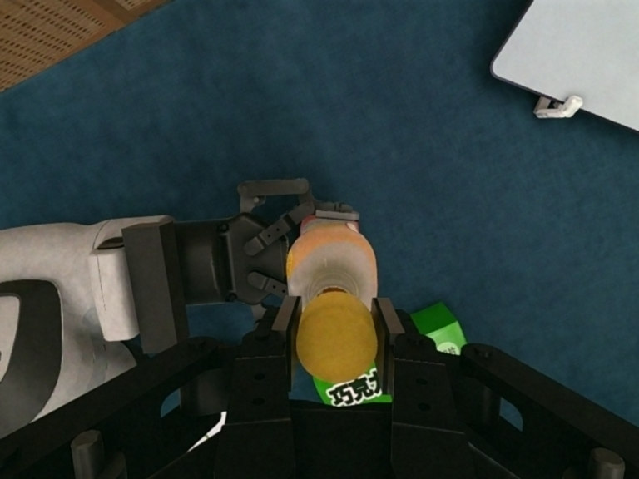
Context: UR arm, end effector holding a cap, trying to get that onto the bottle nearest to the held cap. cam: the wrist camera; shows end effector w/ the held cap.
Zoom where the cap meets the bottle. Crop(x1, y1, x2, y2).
crop(240, 210, 440, 410)
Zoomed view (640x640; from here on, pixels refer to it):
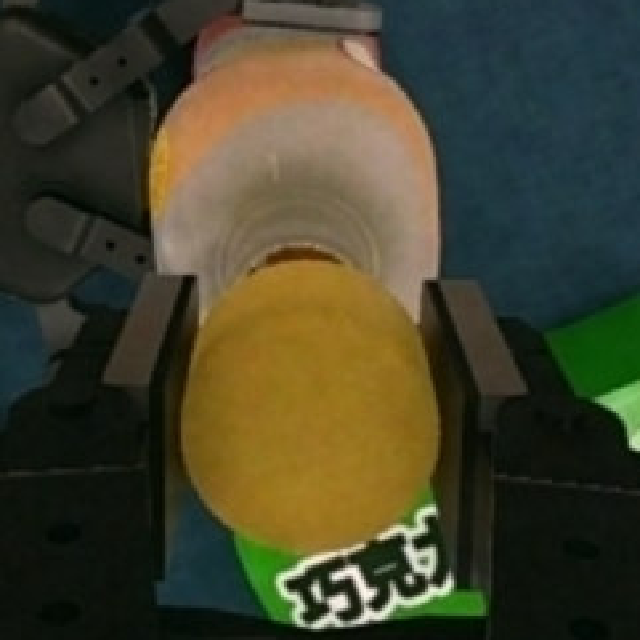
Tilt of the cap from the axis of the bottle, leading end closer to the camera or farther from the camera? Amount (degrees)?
Farther, 2°
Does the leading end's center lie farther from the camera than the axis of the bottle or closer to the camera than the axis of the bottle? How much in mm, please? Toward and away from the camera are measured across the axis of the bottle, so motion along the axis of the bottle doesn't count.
Closer, 10 mm
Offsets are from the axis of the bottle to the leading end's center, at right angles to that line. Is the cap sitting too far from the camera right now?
No
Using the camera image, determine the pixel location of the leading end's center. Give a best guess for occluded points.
(308, 372)
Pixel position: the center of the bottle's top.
(299, 311)
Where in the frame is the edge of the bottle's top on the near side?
(294, 238)
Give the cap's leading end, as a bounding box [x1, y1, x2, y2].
[191, 259, 426, 481]
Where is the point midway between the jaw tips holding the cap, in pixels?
(309, 366)
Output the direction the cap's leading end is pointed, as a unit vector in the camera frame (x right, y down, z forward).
[0.04, -0.18, 0.98]
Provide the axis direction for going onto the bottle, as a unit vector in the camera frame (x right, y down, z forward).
[0.01, -0.20, 0.98]
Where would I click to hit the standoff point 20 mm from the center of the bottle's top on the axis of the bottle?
(302, 361)
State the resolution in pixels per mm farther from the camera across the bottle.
5.5
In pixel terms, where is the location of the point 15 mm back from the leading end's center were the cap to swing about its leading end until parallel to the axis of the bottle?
(312, 428)
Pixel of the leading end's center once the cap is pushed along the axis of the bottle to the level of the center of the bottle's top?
(300, 253)
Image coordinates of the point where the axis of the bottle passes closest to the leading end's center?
(307, 444)
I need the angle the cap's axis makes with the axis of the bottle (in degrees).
2°
